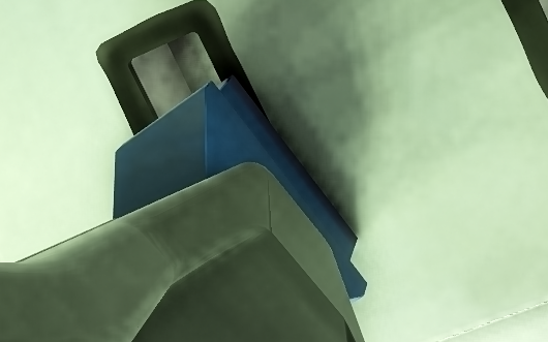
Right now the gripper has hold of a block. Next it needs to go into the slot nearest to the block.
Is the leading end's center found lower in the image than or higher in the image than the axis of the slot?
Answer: Lower
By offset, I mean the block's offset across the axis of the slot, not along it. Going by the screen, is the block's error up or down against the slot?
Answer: The error is down on the screen.
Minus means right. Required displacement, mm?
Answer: 6 mm
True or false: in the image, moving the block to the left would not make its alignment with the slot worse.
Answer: True
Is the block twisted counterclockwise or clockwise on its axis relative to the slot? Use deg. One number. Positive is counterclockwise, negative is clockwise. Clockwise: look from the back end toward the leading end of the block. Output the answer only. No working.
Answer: 11
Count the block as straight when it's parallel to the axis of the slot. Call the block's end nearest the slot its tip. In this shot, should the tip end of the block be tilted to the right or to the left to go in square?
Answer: It should be tilted to the right.
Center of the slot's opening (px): (208, 142)
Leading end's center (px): (267, 177)
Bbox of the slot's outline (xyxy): [125, 29, 291, 251]
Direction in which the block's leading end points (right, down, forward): [0.11, -0.27, 0.96]
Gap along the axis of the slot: 1 mm
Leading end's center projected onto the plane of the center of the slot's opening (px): (269, 174)
